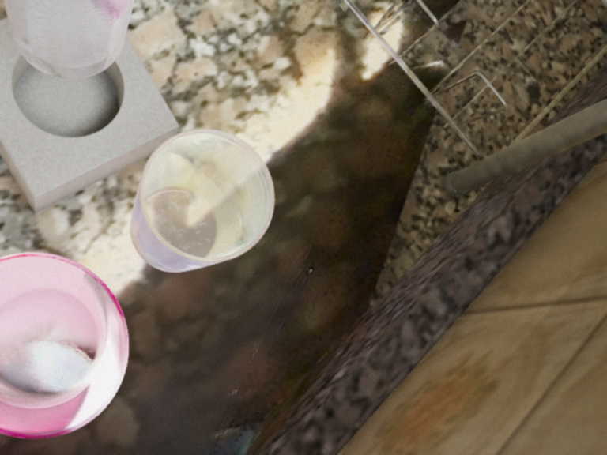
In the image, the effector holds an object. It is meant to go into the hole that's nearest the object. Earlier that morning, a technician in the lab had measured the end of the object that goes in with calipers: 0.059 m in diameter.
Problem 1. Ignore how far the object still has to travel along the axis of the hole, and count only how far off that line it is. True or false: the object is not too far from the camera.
False
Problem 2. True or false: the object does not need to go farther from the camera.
True
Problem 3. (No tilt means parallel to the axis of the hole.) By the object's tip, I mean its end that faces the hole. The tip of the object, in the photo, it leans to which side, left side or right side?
right
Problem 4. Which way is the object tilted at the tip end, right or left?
Right
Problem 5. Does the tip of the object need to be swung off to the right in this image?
No.
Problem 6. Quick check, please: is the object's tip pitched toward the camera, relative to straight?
Yes
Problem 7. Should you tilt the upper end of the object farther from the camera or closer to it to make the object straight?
closer
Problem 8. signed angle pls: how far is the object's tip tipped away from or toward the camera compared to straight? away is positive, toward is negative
-10°
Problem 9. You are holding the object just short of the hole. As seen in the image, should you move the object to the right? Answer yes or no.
Yes
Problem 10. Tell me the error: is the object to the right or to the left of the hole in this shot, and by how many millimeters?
To the left, 2.6 millimeters
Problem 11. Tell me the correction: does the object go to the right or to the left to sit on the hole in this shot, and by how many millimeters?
To the right, 2.6 millimeters
